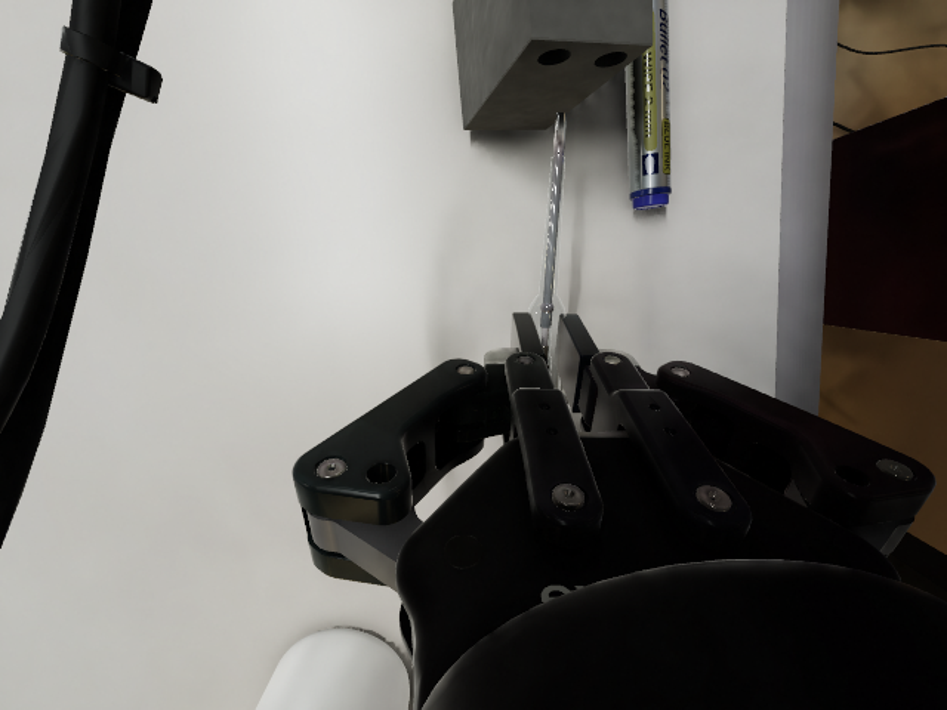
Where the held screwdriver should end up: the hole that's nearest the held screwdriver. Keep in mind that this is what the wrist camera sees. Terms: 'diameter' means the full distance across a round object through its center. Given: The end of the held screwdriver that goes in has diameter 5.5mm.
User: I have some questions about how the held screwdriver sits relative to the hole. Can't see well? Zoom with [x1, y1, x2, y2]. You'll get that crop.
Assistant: [490, 30, 710, 250]
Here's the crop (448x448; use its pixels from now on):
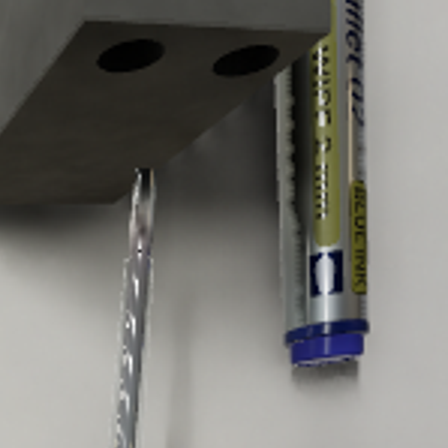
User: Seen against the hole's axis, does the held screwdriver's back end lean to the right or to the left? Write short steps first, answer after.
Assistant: Leading end at x=146, y=168
30 mm back along its center line: x=131, y=359
If it were straight, that would be at x=155, y=357
The difference has a component of 24.1 px to the left
At about 5.92 px/mm, that's 24.1 / 5.92 = 4.1 mm
Its back end leans asin(4.1 / 30) = 8° that way, so its leading end points to the right
Answer: Left
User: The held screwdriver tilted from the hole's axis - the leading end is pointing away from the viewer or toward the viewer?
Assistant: Toward
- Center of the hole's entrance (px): x=130, y=56
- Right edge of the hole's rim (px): x=165, y=49
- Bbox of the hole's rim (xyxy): [97, 39, 164, 72]
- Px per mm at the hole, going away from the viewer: 2.9
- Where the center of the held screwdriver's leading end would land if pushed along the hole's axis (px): x=140, y=60
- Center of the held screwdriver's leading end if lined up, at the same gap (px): x=136, y=166
